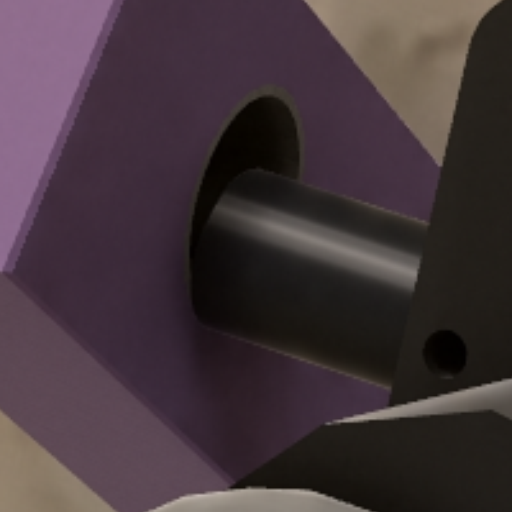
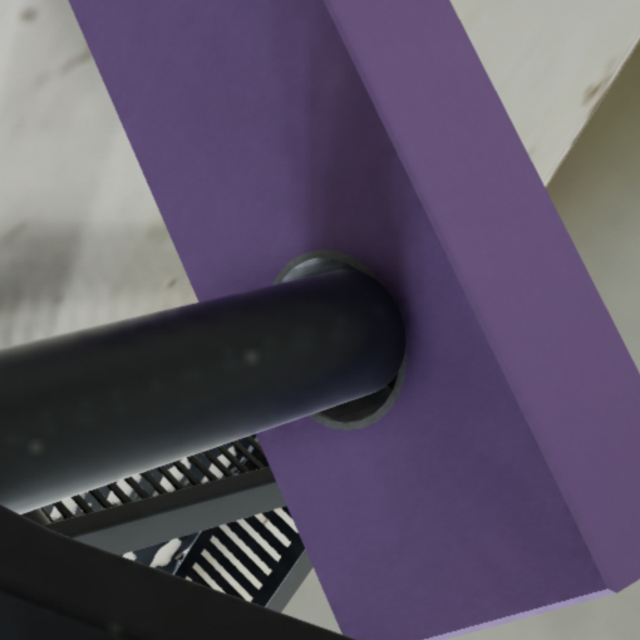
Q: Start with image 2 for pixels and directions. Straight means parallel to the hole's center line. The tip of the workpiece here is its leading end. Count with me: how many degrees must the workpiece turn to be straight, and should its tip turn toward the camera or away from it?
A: 3 degrees, toward the camera.
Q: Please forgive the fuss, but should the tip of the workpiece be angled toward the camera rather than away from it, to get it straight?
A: Yes
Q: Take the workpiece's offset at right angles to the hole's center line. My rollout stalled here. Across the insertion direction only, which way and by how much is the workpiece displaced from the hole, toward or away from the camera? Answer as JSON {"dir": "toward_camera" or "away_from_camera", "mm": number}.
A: {"dir": "toward_camera", "mm": 4.9}
